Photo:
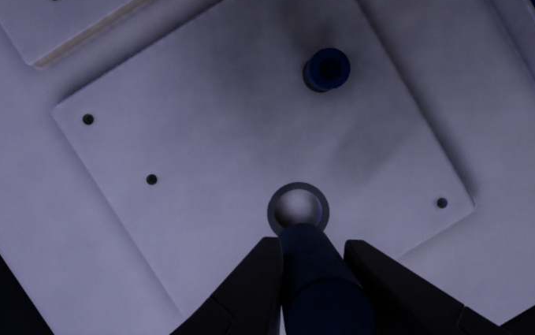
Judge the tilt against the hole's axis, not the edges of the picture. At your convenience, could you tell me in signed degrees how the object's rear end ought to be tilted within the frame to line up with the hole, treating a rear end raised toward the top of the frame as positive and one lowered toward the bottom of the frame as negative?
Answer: -3.0°
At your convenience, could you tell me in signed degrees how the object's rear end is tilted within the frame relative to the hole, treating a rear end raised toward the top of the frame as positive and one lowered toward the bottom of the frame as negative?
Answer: +3.0°
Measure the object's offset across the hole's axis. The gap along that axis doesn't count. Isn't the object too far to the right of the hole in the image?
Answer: No
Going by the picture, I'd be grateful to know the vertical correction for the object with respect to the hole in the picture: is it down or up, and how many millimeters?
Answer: Up, 3.5 mm
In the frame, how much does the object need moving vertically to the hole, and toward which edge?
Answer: 3.5 mm, toward the top edge
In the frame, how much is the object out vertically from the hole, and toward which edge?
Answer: 3.5 mm, toward the bottom edge
